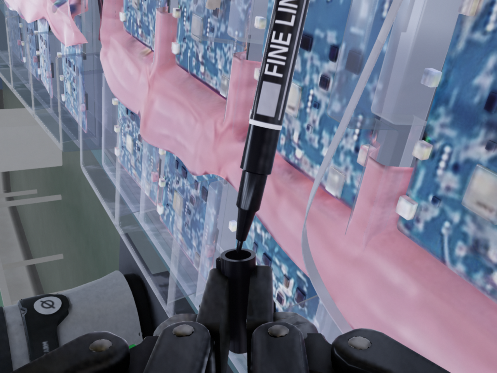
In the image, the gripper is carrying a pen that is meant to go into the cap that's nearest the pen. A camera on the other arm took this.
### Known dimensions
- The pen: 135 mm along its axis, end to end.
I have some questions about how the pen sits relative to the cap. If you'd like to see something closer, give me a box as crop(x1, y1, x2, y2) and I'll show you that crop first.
crop(170, 180, 300, 310)
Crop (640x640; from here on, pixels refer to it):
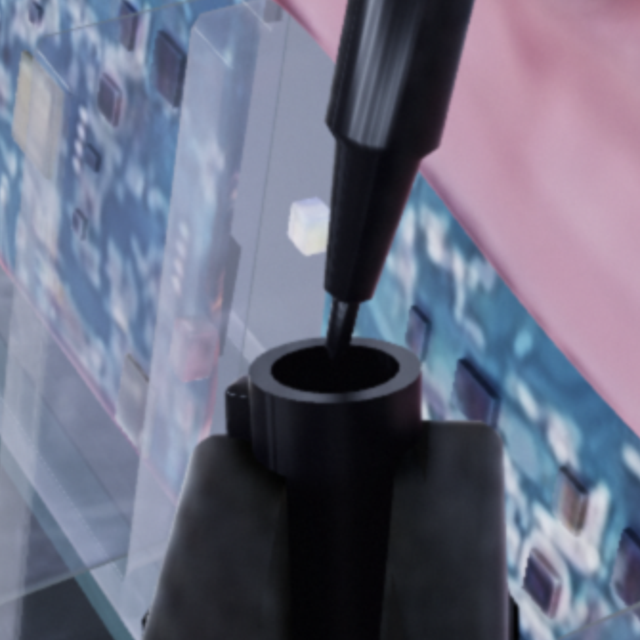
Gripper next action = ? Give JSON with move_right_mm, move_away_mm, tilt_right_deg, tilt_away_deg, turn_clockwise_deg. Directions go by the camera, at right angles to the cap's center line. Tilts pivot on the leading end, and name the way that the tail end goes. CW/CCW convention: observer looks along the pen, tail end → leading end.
{"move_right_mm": 0.0, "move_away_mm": -0.5, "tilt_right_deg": -13, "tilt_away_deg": -5, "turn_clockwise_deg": 0}
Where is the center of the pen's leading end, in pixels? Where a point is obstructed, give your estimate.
(333, 358)
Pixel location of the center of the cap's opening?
(335, 369)
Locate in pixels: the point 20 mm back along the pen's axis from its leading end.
(399, 55)
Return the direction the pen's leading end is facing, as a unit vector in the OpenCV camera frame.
[-0.21, 0.96, 0.18]
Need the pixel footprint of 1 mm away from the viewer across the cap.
6.3
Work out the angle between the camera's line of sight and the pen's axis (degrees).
72.0°
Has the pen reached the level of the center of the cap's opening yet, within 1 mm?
yes
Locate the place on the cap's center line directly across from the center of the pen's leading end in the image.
(334, 361)
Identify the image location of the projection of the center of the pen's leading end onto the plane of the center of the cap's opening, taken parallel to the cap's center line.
(334, 366)
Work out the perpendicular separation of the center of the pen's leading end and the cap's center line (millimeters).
0.5 mm
